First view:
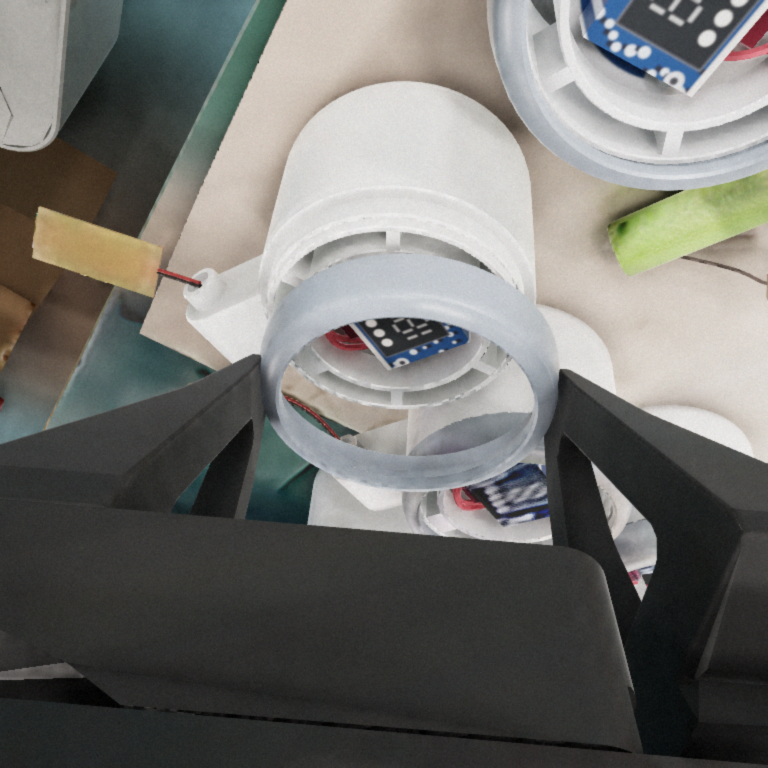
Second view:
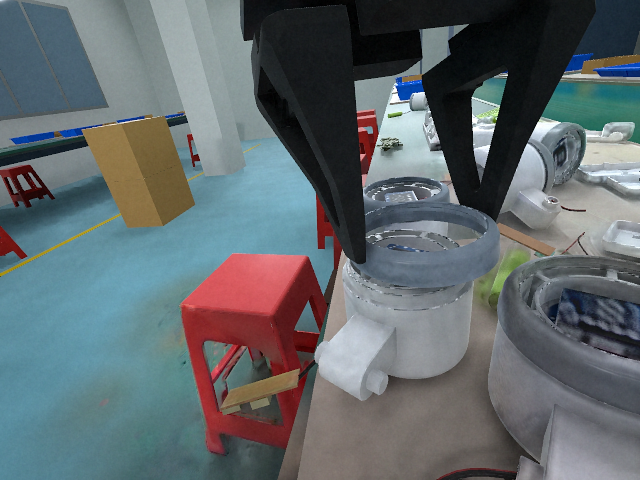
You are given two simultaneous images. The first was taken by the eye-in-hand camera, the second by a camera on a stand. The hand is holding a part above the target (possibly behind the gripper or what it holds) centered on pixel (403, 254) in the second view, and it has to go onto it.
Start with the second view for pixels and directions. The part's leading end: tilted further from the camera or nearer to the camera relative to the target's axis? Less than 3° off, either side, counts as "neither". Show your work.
If it were straight, the part would be seen about 61° from end-on
It's seen about 62° from end-on
Its back end leans 62 - 61 = 1° further from the camera, so its leading end points nearer to the camera
So: neither
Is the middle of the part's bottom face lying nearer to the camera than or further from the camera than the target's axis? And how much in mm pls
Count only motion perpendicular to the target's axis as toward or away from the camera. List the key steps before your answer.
The second view: leading end at (419, 247), target at (403, 254)
The first view: leading end at (408, 370), target at (393, 329)
Let g be the gap along the axis, d the offset away from the second view's camera, and s the offset to the right in the second view
s ≈ 6.4 mm
In the second view it looks 3.0 mm out along the axis: 0.86 g + 0.51 d - 0.01 s = 3.0
In the first view it looks 7.9 mm out along the axis: 0.71 g - 0.6 d + 0.37 s = 7.9
Solving: g = 5.3 mm, d = -2.9 mm
So: 2.9 mm nearer
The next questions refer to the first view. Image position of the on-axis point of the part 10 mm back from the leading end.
(405, 407)
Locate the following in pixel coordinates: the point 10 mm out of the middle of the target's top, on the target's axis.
(389, 365)
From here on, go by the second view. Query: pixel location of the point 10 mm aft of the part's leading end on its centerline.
(418, 225)
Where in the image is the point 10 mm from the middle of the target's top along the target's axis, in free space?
(403, 234)
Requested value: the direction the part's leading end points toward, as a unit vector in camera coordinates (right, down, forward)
[0.15, 0.89, 0.43]
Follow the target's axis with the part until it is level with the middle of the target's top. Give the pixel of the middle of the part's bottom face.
(418, 257)
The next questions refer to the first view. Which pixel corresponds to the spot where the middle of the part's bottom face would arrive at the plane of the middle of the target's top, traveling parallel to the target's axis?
(410, 351)
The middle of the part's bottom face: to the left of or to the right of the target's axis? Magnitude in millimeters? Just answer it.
3.8 mm right
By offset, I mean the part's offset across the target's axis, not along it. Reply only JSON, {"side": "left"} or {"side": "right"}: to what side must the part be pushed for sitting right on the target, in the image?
{"side": "left"}
